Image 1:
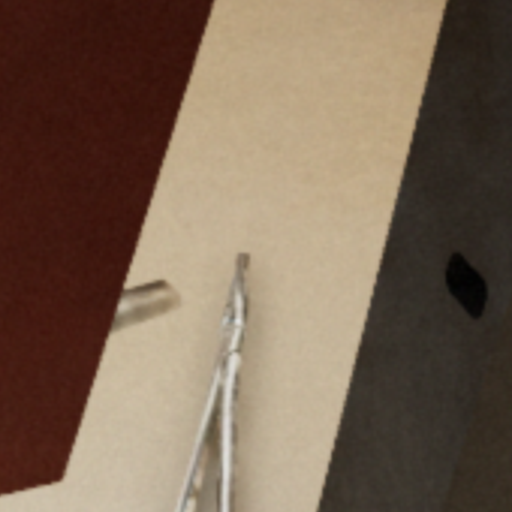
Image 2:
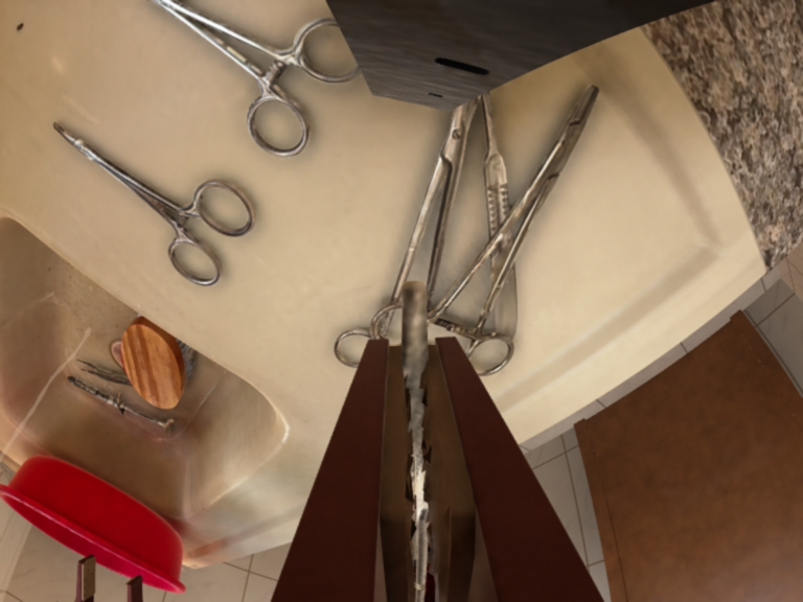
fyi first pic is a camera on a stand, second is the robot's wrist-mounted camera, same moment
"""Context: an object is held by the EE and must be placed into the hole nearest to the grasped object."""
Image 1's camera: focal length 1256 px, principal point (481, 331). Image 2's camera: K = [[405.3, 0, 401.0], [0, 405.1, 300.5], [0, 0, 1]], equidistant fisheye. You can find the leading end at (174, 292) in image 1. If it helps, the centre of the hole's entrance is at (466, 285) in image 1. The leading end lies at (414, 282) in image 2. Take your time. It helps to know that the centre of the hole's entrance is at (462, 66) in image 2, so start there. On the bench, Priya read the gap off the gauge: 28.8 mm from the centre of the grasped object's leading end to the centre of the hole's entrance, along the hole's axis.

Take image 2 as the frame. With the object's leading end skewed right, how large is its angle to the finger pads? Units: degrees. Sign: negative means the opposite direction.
0
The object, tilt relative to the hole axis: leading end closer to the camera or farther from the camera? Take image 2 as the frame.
Closer
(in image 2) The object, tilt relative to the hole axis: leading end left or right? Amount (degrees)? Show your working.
Leading end at (414, 282)
50 mm back along its center line: (415, 504)
If it were straight, that would be at (355, 517)
The difference has a component of 56.0 px right
At about 4.96 px/mm, that's 56.0 / 4.96 = 11.3 mm
Its tail end leans asin(11.3 / 50) = 13° that way, so its leading end points left
So: Left, 13°
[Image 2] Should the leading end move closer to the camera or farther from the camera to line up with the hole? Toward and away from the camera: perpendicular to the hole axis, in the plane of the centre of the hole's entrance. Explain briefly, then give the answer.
Image 2: leading end at (414, 282), hole at (462, 66)
Image 1: leading end at (174, 292), hole at (466, 285)
Let g be the gap along the axis, d the offset away from image 2's camera, and s the offset to the right in image 2
s ≈ 0.4 mm
In image 2 it looks 27.6 mm out along the axis: 0.98 g + 0.22 d = 27.6
In image 1 it looks -1.7 mm across the axis (down is positive): 0.87 d + 0.5 s = -1.7
Solving: g = 28.7 mm, d = -2.2 mm
So: Farther
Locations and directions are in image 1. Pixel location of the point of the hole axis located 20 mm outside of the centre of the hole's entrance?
(270, 304)
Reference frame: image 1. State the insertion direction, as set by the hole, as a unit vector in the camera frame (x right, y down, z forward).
[0.83, -0.10, 0.55]
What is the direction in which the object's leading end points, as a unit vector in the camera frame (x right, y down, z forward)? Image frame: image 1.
[0.70, -0.30, 0.64]
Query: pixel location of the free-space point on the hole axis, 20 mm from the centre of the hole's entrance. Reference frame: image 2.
(427, 214)
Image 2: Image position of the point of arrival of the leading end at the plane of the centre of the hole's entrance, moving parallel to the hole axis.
(466, 63)
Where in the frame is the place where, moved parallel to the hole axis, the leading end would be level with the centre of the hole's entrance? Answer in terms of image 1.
(472, 266)
